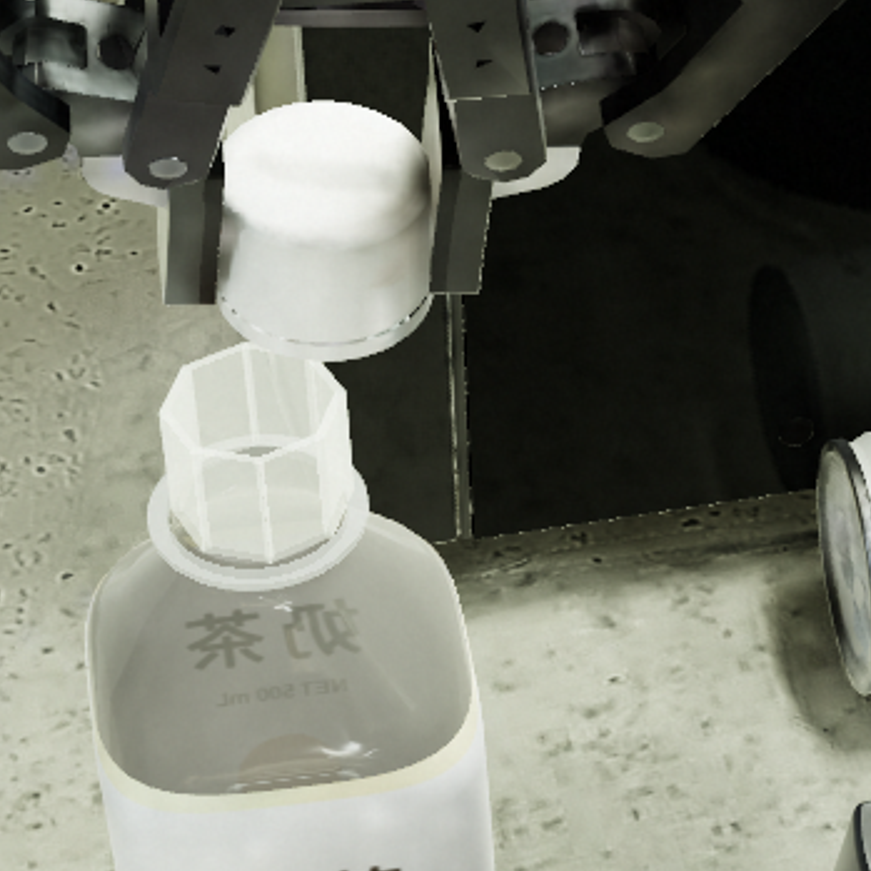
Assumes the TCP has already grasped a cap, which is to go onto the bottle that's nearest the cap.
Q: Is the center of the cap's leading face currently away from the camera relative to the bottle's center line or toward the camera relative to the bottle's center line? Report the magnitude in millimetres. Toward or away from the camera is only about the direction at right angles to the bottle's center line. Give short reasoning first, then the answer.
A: Bottom at [323, 287], bottle at [253, 401]
Gap along the axis ≈ 8.7 mm
Pushed straight on, it lands at [327, 333]
Its miss has a component of 61.0 px away from the camera
Scale that way ≈ 4.57 px/mm
Offset = 61.0 / 4.57 = 13.3 mm
So: 13.3 mm away
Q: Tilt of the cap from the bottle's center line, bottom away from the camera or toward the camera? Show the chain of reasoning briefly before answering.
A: Bottom at [323, 287]
20 mm back along its center line: [322, 180]
If it were straight, that would be at [315, 177]
The difference has a component of 3.9 px toward the camera
At about 4.44 px/mm, that's 3.9 / 4.44 = 0.9 mm
Its top leans asin(0.9 / 20) = 3° that way, so its bottom points away from the camera
So: Away
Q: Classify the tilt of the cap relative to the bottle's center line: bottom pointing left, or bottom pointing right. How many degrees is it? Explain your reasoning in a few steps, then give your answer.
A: Bottom at [323, 287]
20 mm back along its center line: [322, 180]
If it were straight, that would be at [315, 177]
The difference has a component of 6.8 px right
At about 7.18 px/mm, that's 6.8 / 7.18 = 0.9 mm
Its top leans asin(0.9 / 20) = 3° that way, so its bottom points left
So: 3° left
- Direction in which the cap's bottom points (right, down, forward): [-0.01, 0.72, 0.70]
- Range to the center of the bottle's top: 56.9 cm
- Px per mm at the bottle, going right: 7.1
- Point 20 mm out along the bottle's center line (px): [242, 293]
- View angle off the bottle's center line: 49°
